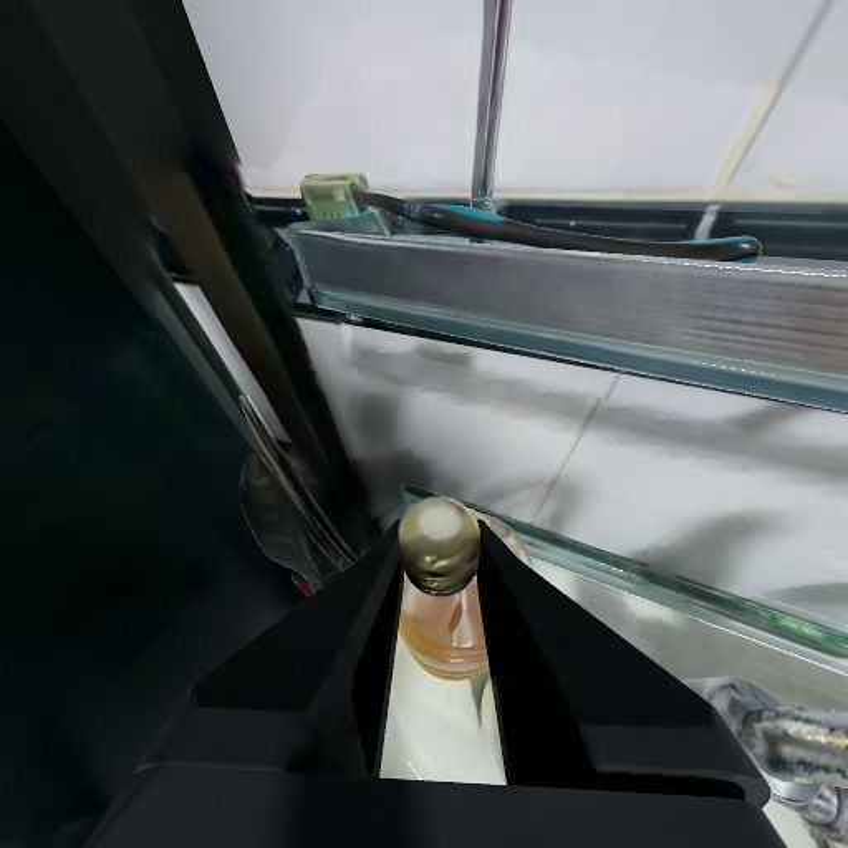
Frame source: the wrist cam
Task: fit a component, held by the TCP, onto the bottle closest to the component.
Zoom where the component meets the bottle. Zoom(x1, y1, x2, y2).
zoom(370, 450, 540, 620)
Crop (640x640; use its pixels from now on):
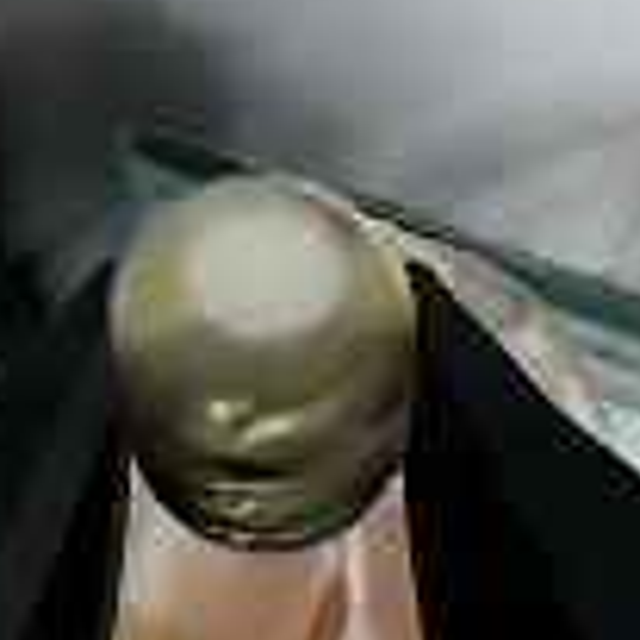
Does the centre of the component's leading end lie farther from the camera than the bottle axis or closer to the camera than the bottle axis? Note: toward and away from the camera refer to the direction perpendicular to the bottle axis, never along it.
Closer
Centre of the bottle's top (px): [364, 313]
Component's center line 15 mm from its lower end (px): [264, 328]
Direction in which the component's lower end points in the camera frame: [0.04, 0.71, 0.70]
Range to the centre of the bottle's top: 12.6 cm
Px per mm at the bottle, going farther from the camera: 8.9
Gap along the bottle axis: 5 mm
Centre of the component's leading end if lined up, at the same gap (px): [368, 292]
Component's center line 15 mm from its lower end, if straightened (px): [266, 330]
